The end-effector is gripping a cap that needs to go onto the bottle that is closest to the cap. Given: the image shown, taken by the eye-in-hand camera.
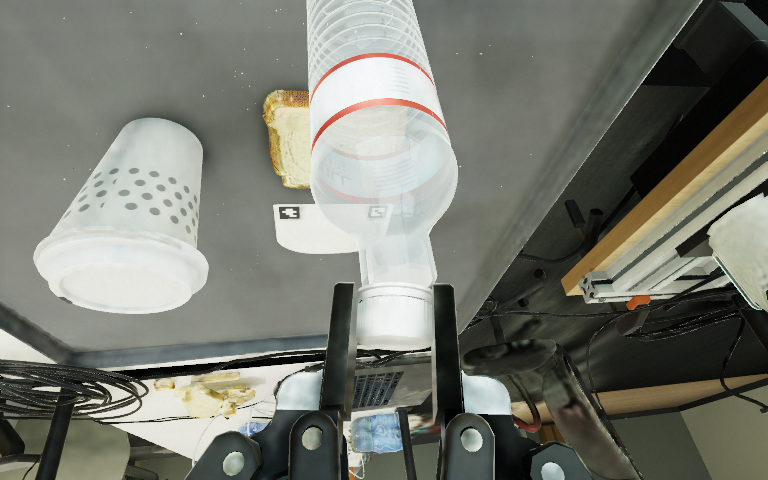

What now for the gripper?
Tilt the cap's rear end 10° right and 6° closer to the camera, pivoting on its leading end. Move the cap 2.2 mm right and 3.6 mm farther from the camera. Then guide it straight on.
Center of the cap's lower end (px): (396, 294)
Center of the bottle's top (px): (401, 284)
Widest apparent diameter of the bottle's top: 63 px
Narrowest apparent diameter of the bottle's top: 28 px
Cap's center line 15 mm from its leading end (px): (394, 339)
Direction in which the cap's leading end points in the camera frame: [0.05, -0.90, 0.43]
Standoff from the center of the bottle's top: 5.2 mm
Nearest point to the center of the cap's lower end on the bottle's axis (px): (403, 297)
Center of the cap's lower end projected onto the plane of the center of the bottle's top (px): (394, 280)
